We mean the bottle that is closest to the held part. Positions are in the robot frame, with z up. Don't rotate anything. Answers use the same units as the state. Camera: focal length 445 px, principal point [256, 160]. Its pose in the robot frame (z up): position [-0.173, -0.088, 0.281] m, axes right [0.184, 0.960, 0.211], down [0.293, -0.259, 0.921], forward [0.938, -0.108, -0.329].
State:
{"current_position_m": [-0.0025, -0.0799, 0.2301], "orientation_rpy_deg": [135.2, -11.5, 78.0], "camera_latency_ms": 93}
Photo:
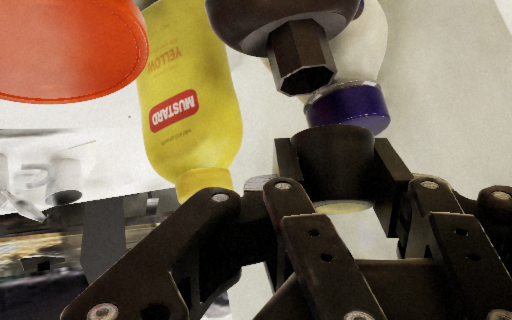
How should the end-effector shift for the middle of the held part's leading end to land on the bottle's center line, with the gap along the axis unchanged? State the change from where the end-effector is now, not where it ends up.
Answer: [0.0081, -0.0021, 0.0000]
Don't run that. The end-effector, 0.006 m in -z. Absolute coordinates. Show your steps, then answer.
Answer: Now at [-0.0025, -0.0799, 0.2301]
Move by [0.0000, 0.0000, -0.0060]
x: -0.0025 + 0.0000 = -0.0025
y: -0.0799 + 0.0000 = -0.0799
z: 0.2301 - 0.0060 = 0.2241
Final answer: [-0.0025, -0.0799, 0.2241]
